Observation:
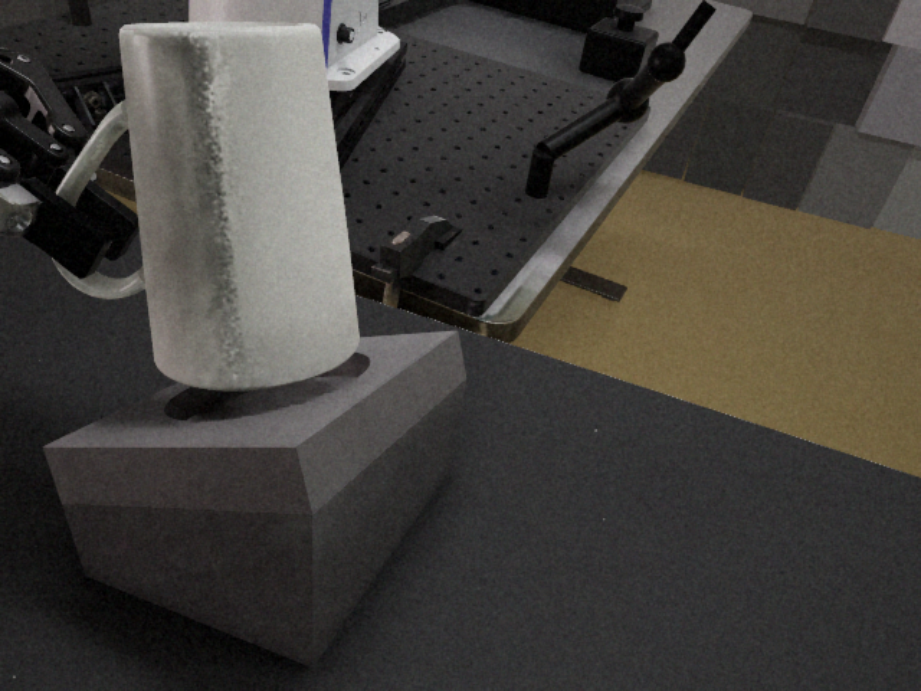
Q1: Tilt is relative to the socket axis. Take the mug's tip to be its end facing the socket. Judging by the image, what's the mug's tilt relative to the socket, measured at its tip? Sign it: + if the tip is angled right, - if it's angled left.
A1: -6.4°

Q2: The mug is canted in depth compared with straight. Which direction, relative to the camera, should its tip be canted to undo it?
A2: Toward the camera

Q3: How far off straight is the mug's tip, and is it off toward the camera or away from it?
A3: 13.0°, away from the camera
